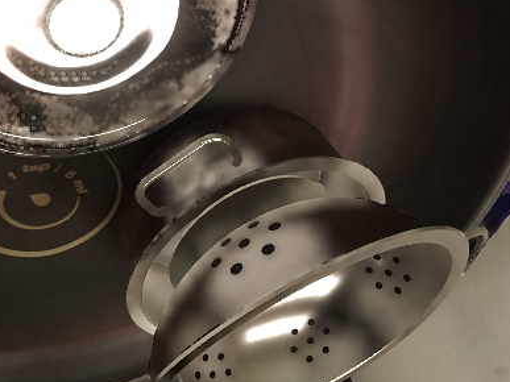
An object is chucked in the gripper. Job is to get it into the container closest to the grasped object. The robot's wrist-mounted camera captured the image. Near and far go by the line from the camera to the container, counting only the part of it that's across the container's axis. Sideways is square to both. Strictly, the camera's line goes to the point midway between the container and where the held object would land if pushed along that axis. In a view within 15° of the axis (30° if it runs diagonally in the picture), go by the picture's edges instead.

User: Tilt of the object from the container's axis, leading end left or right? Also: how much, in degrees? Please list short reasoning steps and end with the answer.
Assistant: Leading end at [254, 245]
30 mm back along its center line: [299, 327]
If it were straight, that would be at [295, 329]
The difference has a component of 4.0 px right
At about 3.59 px/mm, that's 4.0 / 3.59 = 1.1 mm
Its rear end leans asin(1.1 / 30) = 2° that way, so its leading end points left
So: 2 degrees left
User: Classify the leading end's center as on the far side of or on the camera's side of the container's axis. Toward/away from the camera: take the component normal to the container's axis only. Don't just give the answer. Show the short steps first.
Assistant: Leading end at [254, 245], container at [265, 269]
Gap along the axis ≈ 1.1 mm
Pushed straight in, it lands at [252, 243]
Its miss has a component of 29.4 px towards the camera
Scale that way ≈ 1.48 px/mm
Offset = 29.4 / 1.48 = 19.9 mm
So: Camera's side
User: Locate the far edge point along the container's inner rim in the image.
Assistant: [286, 311]
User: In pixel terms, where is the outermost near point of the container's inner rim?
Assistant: [227, 198]
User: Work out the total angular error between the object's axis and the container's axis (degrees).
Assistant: 2
